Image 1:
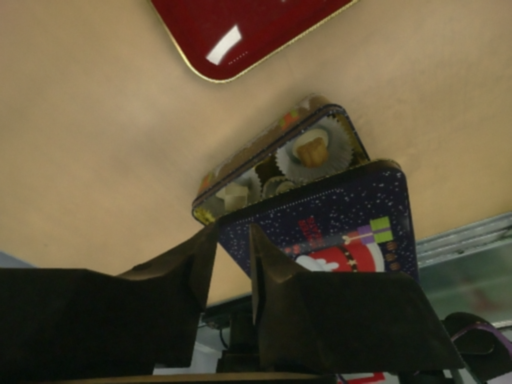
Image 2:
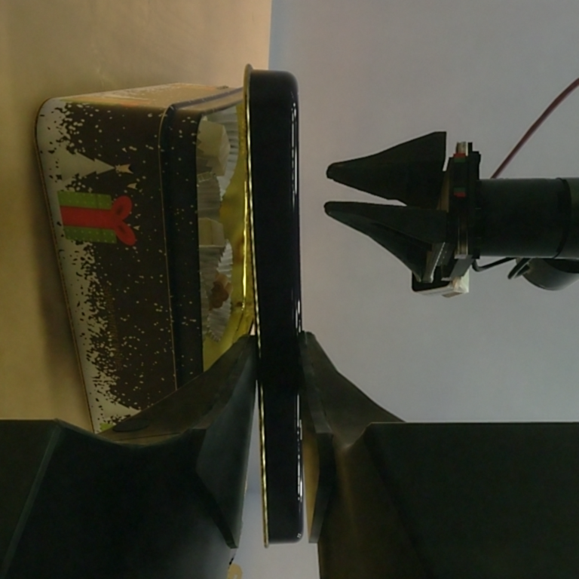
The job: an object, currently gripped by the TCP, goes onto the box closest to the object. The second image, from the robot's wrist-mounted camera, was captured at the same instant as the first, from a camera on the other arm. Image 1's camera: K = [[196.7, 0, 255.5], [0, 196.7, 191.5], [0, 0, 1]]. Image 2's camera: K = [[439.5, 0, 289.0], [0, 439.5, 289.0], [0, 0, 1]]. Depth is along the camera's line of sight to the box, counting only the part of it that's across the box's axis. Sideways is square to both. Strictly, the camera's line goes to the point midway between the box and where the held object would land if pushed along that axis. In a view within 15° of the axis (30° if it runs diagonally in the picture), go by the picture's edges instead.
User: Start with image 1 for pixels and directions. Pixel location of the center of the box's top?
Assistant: [300, 220]
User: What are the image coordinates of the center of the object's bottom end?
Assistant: [318, 251]
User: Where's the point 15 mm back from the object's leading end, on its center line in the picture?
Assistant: [320, 263]
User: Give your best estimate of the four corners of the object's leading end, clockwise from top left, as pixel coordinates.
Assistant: [204, 218], [401, 147], [418, 280], [276, 303]
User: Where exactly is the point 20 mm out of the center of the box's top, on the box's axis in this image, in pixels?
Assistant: [304, 234]
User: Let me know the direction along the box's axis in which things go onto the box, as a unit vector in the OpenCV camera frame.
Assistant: [-0.03, -0.60, 0.80]
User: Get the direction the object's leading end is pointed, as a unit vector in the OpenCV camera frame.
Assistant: [0.09, -0.57, 0.82]
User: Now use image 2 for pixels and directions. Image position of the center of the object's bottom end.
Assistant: [263, 282]
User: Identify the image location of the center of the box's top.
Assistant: [240, 257]
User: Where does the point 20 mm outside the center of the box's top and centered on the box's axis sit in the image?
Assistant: [274, 260]
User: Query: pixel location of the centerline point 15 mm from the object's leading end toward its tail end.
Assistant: [293, 282]
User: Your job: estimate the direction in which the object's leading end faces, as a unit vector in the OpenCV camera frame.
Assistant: [-1.00, 0.02, -0.01]
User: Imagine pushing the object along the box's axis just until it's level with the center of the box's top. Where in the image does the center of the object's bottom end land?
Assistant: [226, 279]
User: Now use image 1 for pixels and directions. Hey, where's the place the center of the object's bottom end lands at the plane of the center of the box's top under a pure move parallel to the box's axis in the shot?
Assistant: [313, 237]
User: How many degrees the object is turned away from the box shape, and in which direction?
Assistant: 11° clockwise
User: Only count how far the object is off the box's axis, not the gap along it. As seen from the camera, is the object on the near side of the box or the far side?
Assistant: far
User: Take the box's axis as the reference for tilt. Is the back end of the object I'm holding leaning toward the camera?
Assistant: Yes.
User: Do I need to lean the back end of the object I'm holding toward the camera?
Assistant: No.
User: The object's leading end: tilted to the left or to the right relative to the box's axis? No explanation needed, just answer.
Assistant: Right
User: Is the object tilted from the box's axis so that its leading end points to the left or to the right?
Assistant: Right
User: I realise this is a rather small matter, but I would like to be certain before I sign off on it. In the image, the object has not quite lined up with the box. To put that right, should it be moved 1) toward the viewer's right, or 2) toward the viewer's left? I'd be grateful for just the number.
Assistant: 2
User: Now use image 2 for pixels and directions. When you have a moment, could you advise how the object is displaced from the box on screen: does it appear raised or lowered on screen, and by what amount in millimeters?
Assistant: Lowered, 12.7 mm
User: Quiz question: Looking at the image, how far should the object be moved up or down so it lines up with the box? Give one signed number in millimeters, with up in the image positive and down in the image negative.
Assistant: +12.7 mm
